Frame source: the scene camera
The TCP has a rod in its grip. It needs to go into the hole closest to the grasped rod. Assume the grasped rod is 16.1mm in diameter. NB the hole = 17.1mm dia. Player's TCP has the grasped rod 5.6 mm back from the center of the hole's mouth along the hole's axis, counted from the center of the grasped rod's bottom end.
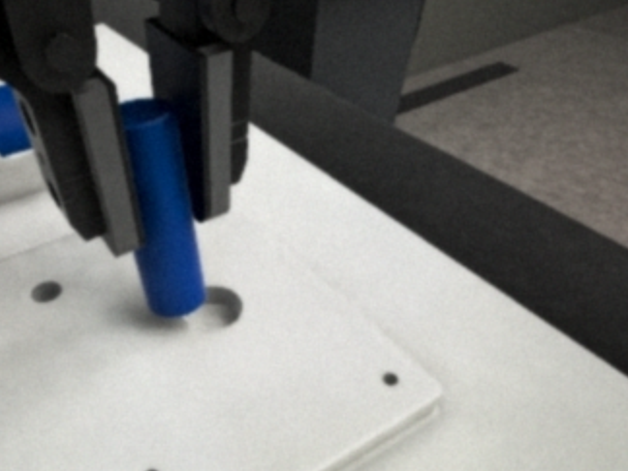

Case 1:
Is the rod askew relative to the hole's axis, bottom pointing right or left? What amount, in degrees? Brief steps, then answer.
Bottom at [176, 298]
30 mm back along its center line: [154, 197]
If it were straight, that would be at [164, 202]
The difference has a component of 10.1 px left
At about 4.41 px/mm, that's 10.1 / 4.41 = 2.3 mm
Its upper end leans asin(2.3 / 30) = 4° that way, so its bottom points right
Final answer: Right, 4°
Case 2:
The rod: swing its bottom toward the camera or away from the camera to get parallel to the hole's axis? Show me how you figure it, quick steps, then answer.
If it were straight, the rod would be seen about 47° from end-on
It's seen about 52° from end-on
Its upper end leans 52 - 47 = 5° away from the camera, so its bottom points toward the camera
Final answer: Away
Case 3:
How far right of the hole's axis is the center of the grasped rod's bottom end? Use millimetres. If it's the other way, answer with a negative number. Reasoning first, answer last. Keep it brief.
Bottom at [176, 298], hole at [211, 306]
Gap along the axis ≈ 5.6 mm
Pushed straight in, it lands at [178, 313]
Its miss has a component of 33.2 px left
Scale that way ≈ 3.58 px/mm
Offset = 33.2 / 3.58 = 9.3 mm
Final answer: -9.3
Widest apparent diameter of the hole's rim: 61 px
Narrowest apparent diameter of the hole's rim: 43 px
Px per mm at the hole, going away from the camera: 2.5
